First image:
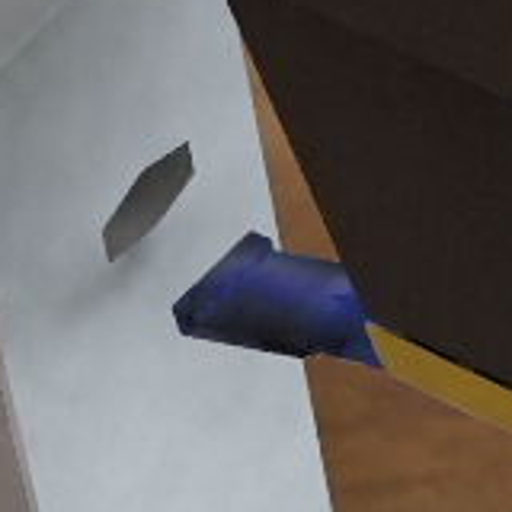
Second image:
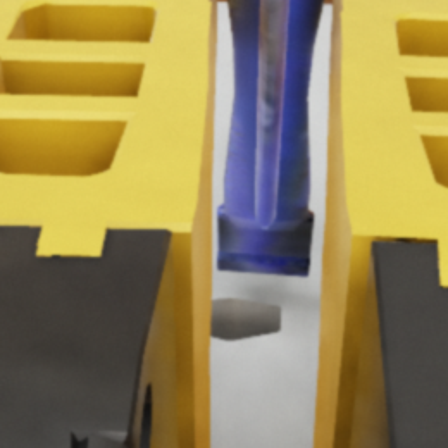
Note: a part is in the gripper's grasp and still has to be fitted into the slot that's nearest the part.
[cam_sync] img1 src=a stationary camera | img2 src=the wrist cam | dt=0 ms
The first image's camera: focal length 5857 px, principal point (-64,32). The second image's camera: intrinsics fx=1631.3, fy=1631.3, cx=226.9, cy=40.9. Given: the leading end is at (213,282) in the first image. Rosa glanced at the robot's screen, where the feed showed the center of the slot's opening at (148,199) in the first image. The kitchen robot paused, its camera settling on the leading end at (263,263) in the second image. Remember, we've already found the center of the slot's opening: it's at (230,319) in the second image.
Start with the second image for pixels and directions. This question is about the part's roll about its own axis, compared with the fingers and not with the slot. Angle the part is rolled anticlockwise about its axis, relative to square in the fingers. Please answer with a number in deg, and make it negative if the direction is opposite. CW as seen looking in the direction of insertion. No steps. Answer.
-2

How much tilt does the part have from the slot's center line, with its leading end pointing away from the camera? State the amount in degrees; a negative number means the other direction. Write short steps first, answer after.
If it were straight, the part would be seen about 33° from end-on
It's seen about 24° from end-on
Its back end leans 33 - 24 = 9° nearer to the camera, so its leading end points further from the camera
So: 9

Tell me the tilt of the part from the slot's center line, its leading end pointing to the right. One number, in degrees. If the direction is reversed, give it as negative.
-1

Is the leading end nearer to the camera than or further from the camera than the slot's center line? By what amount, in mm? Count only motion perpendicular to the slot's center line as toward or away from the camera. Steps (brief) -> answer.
The second image: leading end at (263,263), slot at (230,319)
The first image: leading end at (213,282), slot at (148,199)
Let g be the gap along the axis, d the offset away from the second image's camera, and s the offset to the right in the second image
s ≈ 4.1 mm
In the second image it looks 6.7 mm out along the axis: 0.52 g + 0.85 d - 0.02 s = 6.7
In the first image it looks 7.3 mm out along the axis: 0.85 g + 0.41 d - 0.33 s = 7.3
Solving: g = 9.0 mm, d = 2.5 mm
So: further, 2.5 mm
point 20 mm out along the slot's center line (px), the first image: (347,266)
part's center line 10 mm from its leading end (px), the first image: (308,303)
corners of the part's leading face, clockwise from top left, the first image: (168,306), (249,228), (258,257), (177,336)
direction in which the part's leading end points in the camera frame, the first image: [-0.74, -0.14, 0.66]
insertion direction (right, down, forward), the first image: [-0.79, -0.26, 0.56]
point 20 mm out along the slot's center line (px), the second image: (229,228)
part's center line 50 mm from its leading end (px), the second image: (273,49)
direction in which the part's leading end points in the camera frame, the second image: [0.00, 0.53, 0.85]
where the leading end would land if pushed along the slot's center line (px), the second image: (263,302)
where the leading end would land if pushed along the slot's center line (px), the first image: (125,251)

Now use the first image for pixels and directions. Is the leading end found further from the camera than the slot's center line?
no

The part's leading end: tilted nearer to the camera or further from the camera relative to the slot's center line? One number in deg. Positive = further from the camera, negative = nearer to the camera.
7

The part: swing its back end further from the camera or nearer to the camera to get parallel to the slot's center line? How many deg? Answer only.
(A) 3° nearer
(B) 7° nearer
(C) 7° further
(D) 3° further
C

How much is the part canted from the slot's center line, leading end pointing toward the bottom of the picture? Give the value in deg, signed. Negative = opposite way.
5

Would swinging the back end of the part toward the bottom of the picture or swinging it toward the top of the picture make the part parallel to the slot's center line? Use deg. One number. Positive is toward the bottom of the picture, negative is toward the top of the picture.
5
